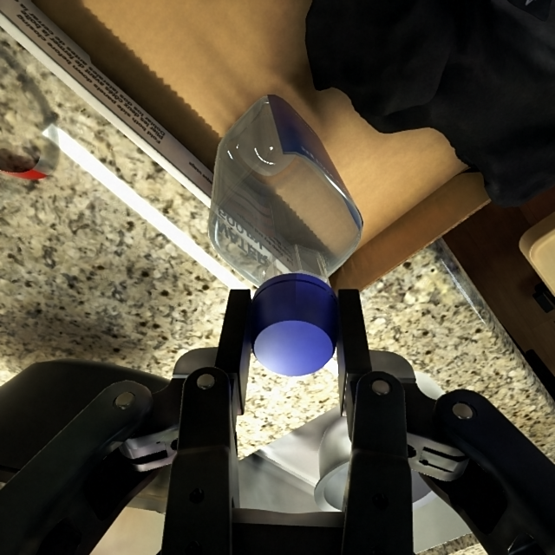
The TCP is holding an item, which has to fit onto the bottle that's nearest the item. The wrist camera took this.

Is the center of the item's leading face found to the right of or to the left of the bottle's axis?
Left
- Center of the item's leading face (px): [294, 307]
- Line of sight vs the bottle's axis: 40°
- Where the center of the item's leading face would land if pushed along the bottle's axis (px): [293, 299]
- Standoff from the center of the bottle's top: 4.3 mm
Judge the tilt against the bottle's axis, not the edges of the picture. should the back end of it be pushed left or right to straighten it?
right
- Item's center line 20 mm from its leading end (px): [292, 346]
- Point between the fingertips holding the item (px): [293, 308]
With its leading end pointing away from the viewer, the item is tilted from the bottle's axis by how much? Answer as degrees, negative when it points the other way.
2
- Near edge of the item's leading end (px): [288, 271]
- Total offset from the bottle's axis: 2.2 mm
